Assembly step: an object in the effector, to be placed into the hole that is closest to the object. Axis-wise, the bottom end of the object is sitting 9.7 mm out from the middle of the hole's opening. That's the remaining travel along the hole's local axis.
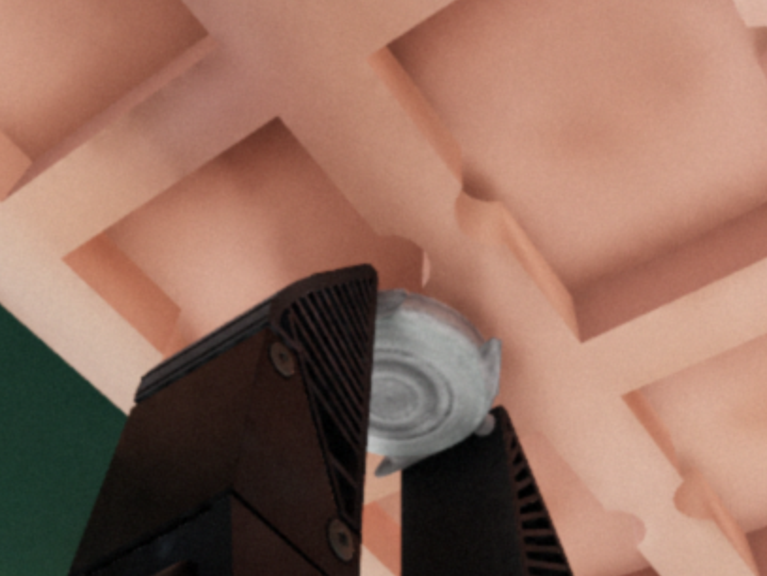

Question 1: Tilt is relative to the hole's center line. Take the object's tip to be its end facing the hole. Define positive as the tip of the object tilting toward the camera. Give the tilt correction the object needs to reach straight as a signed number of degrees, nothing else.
-2

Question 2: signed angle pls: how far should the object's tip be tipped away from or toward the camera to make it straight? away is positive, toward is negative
+2°

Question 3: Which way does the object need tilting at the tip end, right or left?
Left

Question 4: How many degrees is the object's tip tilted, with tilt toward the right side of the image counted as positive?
4°

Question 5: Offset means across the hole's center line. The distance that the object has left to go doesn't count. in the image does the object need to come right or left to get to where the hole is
left

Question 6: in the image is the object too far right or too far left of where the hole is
too far right
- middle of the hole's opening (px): (286, 318)
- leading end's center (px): (395, 361)
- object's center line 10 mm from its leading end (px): (389, 397)
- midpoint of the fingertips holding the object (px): (390, 364)
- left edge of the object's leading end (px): (298, 342)
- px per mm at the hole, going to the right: 4.6
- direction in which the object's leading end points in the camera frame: [0.10, -0.51, 0.86]
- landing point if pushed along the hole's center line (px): (397, 329)
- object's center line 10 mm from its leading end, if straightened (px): (392, 396)
